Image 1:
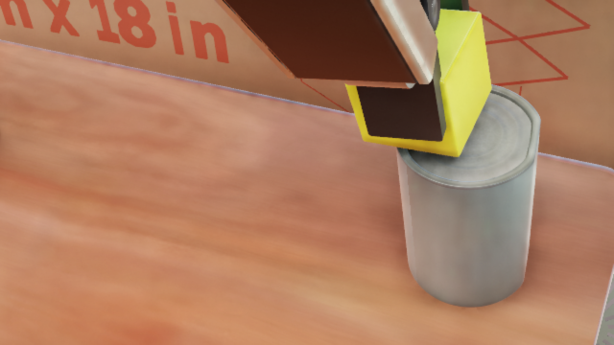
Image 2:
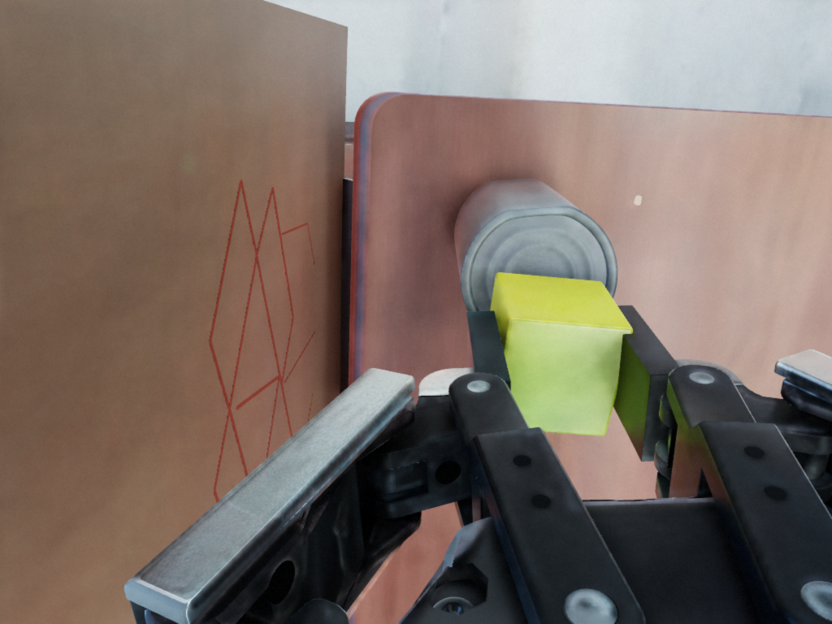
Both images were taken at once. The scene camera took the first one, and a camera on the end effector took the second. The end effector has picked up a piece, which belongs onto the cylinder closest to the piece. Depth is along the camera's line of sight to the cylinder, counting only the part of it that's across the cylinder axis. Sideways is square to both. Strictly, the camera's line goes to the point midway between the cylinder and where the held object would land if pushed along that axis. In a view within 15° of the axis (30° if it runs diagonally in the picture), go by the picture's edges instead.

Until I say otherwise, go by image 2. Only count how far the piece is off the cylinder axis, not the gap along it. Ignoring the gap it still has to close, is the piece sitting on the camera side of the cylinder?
No
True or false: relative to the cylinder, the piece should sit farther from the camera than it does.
False
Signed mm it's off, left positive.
5.8 mm
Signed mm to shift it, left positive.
-5.8 mm
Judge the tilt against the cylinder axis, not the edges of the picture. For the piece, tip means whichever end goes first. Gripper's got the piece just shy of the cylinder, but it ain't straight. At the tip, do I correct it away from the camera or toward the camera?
Away
